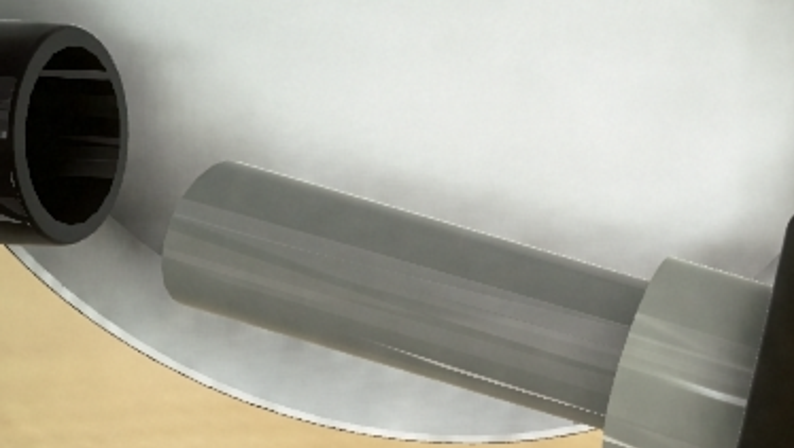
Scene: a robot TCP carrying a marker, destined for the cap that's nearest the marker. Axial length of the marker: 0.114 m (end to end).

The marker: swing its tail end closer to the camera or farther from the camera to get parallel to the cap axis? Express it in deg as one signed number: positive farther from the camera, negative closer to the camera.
+9

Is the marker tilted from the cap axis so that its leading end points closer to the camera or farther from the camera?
farther

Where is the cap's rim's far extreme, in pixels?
[121, 140]

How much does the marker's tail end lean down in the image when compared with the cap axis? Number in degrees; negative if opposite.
+13

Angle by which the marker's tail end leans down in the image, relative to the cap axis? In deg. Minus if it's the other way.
+13

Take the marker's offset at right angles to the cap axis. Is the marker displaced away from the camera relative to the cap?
Yes

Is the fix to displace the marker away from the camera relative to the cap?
No

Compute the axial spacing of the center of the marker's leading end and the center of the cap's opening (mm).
7.2 mm

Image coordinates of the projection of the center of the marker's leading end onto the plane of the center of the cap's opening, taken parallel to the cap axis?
[84, 228]

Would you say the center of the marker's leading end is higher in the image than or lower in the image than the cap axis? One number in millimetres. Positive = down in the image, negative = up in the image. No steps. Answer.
+5.4

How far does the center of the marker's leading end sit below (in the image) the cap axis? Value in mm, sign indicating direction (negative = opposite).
+5.4

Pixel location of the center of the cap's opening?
[76, 135]

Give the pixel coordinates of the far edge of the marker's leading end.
[252, 234]

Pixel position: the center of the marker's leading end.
[212, 232]

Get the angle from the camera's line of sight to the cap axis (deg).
63 degrees

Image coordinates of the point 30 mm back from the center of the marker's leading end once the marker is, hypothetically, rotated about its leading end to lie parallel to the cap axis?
[717, 251]
